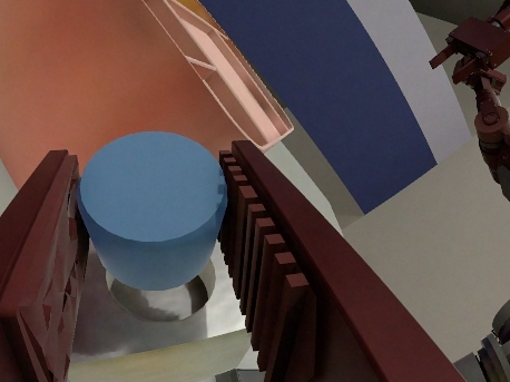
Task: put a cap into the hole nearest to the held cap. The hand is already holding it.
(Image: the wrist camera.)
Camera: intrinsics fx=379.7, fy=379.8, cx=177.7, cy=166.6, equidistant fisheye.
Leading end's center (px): (155, 241)
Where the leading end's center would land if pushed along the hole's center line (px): (152, 277)
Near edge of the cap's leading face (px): (151, 294)
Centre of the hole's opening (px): (161, 273)
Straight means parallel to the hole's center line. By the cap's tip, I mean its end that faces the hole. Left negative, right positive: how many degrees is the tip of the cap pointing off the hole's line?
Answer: 3°
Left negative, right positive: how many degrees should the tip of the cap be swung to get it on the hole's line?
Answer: -3°
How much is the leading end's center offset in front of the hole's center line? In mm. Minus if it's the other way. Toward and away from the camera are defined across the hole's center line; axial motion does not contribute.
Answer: 1
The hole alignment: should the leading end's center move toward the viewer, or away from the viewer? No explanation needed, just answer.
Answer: Away
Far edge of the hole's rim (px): (164, 231)
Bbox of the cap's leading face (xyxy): [98, 197, 212, 293]
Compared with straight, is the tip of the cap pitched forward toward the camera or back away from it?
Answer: The tip is pitched back away from the camera.
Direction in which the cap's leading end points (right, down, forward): [-0.02, 0.68, 0.73]
